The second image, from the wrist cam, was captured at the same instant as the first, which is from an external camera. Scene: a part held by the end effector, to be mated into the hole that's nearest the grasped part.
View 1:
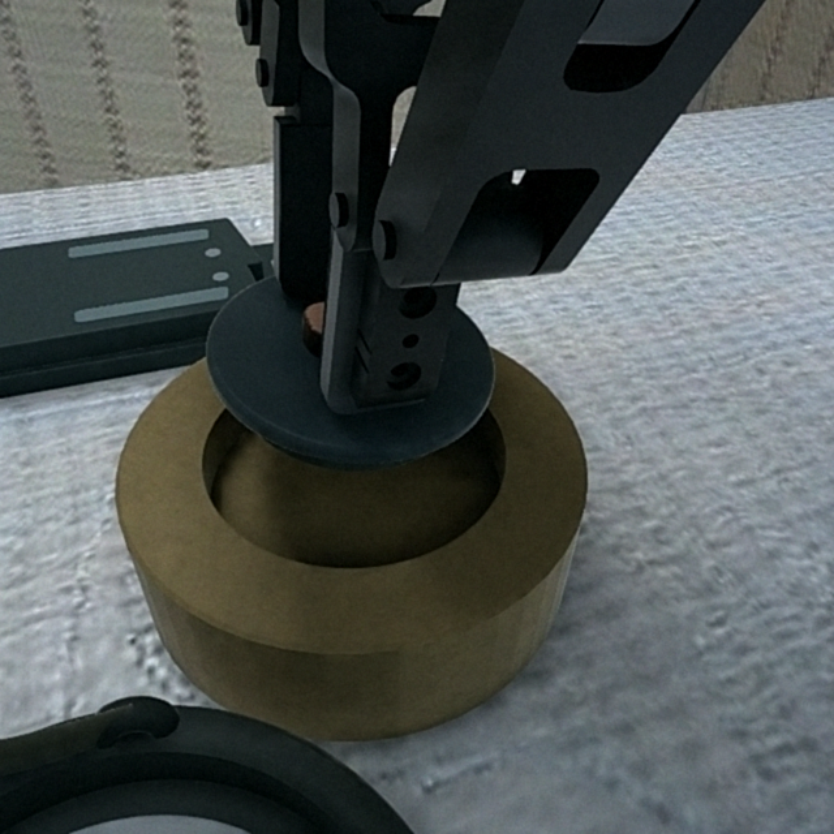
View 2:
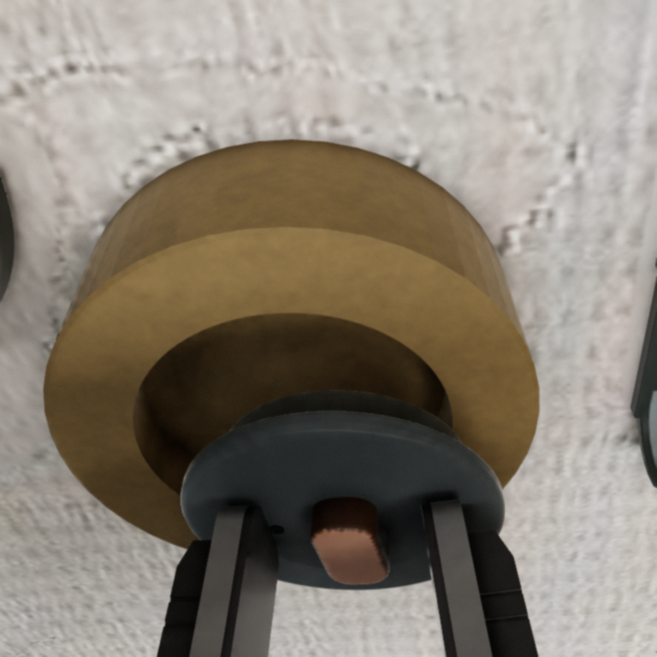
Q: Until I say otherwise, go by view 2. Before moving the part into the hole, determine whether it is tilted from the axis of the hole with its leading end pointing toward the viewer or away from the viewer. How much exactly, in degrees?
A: Toward, 6°
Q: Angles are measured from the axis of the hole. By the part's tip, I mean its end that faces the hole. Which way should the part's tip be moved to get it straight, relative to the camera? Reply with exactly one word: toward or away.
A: away
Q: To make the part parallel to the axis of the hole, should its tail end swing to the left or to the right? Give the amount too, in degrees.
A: Right, 4°
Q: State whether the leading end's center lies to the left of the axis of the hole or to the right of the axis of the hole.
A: Right
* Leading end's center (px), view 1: (349, 390)
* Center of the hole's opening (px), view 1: (355, 446)
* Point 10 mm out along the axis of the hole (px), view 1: (354, 412)
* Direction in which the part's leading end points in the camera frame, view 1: [-0.15, 0.71, 0.69]
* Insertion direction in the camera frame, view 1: [-0.03, 0.75, 0.67]
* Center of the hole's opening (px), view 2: (293, 435)
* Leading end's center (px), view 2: (343, 465)
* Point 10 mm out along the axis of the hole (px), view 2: (292, 474)
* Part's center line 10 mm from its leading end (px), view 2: (341, 510)
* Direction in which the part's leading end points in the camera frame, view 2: [0.05, -0.73, 0.68]
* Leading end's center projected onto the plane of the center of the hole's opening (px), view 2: (342, 436)
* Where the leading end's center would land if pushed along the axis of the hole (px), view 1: (350, 415)
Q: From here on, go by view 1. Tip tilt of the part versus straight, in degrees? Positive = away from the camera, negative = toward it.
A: +3°
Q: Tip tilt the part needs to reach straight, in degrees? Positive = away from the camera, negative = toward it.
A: -3°
